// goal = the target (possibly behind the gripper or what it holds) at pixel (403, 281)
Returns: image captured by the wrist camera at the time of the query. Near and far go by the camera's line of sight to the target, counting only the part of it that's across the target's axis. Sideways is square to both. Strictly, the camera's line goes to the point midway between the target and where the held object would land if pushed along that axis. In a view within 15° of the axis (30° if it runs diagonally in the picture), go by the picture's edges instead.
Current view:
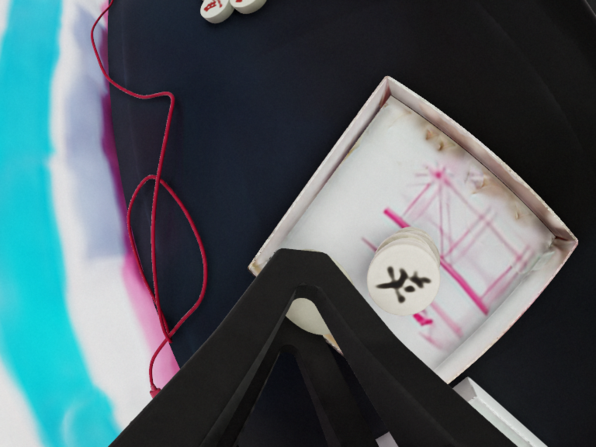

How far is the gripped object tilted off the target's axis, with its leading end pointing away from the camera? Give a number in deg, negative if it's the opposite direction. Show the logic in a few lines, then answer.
If it were straight, the gripped object would be seen about 24° from end-on
It's seen about 51° from end-on
Its back end leans 51 - 24 = 27° further from the camera, so its leading end points nearer to the camera
Final answer: -27
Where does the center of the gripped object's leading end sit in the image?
(321, 283)
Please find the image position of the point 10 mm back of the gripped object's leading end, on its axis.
(302, 302)
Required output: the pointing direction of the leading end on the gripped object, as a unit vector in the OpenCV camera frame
[0.60, -0.42, 0.68]
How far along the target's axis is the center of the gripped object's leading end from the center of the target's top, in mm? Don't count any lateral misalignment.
13.2 mm
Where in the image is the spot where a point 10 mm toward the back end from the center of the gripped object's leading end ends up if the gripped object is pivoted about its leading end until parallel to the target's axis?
(310, 293)
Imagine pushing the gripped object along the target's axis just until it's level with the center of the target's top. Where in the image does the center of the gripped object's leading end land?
(331, 273)
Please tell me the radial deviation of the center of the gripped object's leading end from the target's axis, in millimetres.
25.8
